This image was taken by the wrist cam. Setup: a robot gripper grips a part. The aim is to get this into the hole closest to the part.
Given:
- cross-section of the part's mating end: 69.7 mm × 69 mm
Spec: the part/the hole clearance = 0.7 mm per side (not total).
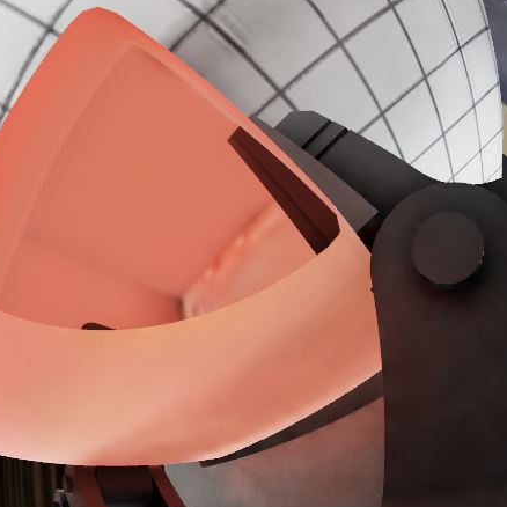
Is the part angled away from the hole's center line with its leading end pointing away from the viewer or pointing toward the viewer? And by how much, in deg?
Away, 1.7°

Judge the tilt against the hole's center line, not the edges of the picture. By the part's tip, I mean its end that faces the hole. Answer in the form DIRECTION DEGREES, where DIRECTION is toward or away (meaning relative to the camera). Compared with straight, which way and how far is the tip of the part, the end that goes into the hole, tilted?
away 1.7

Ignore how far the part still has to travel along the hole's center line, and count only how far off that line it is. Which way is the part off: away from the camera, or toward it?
toward

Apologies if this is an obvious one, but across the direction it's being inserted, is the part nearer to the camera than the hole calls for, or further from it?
nearer

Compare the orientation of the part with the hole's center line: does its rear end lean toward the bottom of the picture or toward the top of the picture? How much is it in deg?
Down, 1.2°

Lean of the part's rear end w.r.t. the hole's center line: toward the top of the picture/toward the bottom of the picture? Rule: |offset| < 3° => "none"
none

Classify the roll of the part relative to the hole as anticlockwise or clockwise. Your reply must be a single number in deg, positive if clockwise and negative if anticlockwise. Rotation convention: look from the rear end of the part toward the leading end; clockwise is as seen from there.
-3.9

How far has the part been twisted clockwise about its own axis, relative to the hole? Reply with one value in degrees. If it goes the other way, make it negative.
-3.9

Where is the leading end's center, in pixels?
(262, 313)

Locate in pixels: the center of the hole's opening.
(248, 338)

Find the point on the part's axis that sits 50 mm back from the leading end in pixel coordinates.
(107, 252)

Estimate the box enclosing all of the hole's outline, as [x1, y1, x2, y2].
[173, 201, 402, 468]

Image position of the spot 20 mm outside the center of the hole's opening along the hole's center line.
(199, 324)

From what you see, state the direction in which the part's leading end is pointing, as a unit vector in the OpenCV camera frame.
[0.66, 0.37, 0.65]

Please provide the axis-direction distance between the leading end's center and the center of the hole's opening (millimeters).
2.1 mm

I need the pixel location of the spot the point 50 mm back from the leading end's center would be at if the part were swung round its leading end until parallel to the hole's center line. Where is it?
(107, 247)

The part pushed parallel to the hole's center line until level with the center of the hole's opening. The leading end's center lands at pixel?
(266, 315)

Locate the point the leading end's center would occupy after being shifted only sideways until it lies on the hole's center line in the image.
(243, 337)
